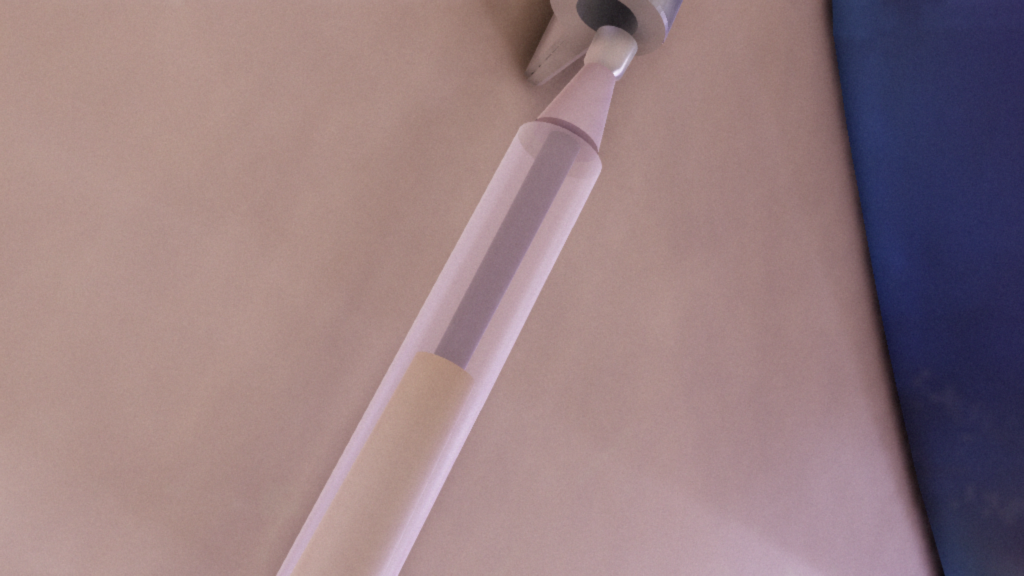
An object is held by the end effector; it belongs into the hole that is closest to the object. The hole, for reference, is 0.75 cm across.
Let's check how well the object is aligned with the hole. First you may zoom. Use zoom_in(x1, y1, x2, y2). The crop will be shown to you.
zoom_in(380, 0, 750, 370)
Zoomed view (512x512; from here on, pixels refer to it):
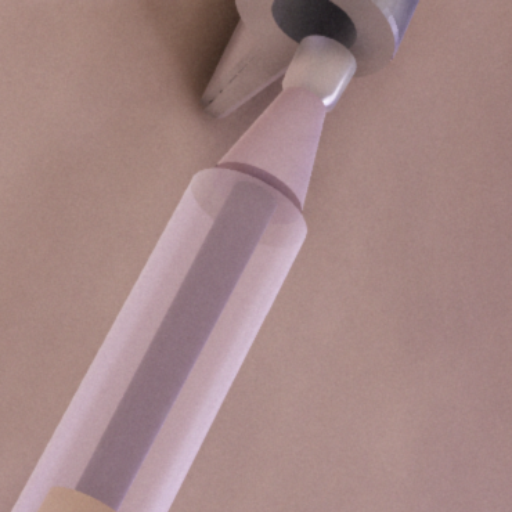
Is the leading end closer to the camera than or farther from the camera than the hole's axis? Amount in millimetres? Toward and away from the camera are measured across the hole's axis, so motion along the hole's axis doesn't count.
2.1 mm farther
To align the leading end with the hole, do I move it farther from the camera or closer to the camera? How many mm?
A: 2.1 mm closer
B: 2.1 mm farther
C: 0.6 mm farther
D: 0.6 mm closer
A
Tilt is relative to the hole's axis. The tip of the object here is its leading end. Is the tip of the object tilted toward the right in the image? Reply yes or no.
yes
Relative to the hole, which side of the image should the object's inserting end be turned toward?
Left
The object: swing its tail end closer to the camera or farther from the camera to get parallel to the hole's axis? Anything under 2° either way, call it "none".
none
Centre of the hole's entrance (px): (313, 22)
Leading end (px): (327, 56)
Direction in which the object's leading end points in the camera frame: [0.43, -0.83, 0.35]
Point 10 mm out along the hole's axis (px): (268, 119)
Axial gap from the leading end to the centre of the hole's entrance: 1.1 mm
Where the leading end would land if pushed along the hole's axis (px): (332, 46)
